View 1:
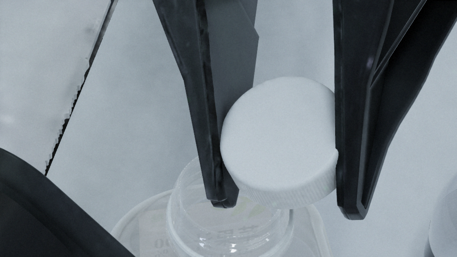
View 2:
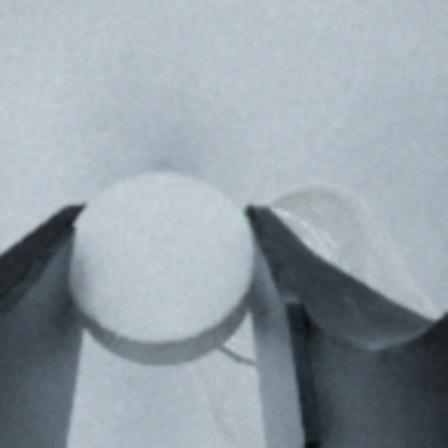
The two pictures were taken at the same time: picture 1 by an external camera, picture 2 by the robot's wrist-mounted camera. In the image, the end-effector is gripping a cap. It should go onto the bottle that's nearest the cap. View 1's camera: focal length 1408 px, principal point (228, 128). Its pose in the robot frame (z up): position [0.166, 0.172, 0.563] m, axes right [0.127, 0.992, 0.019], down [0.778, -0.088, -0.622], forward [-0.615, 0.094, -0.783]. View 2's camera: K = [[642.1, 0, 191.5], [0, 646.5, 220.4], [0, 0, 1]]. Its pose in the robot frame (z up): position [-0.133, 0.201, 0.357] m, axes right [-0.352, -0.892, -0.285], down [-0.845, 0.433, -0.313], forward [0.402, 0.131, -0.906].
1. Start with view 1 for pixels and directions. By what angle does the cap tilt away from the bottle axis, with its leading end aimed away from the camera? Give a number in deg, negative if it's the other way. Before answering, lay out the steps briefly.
Leading end at (292, 150)
10 mm back along its center line: (283, 134)
If it were straight, that would be at (293, 130)
The difference has a component of 4.2 px closer to the camera
At about 2.66 px/mm, that's 4.2 / 2.66 = 1.6 mm
Its top leans asin(1.6 / 10) = 9° that way, so its leading end points farther from the camera
=> 9
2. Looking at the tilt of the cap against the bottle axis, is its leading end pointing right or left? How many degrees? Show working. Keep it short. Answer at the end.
Leading end at (292, 150)
10 mm back along its center line: (283, 134)
If it were straight, that would be at (293, 130)
The difference has a component of 10.1 px left
At about 3.4 px/mm, that's 10.1 / 3.4 = 3.0 mm
Its top leans asin(3.0 / 10) = 17° that way, so its leading end points right
=> right, 17°
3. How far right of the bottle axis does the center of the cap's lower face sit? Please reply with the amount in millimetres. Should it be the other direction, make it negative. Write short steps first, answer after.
Leading end at (292, 150), bottle at (230, 191)
Gap along the axis ≈ 21.3 mm
Pushed straight on, it lands at (288, 192)
Its miss has a component of 57.5 px right
Scale that way ≈ 3.21 px/mm
Offset = 57.5 / 3.21 = 17.9 mm
=> 17.9
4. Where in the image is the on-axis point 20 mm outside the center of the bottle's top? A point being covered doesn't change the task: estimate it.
(232, 152)
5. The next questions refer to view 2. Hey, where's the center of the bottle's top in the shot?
(261, 276)
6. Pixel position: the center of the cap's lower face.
(163, 277)
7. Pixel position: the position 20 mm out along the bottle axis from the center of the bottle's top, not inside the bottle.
(243, 254)
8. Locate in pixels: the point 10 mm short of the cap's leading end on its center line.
(160, 255)
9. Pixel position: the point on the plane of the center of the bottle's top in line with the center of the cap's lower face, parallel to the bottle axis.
(191, 297)
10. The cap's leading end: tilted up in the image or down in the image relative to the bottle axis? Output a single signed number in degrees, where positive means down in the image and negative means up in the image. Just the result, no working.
12
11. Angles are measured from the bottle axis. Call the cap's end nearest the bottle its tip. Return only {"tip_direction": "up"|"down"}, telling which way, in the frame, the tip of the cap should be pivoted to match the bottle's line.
{"tip_direction": "up"}
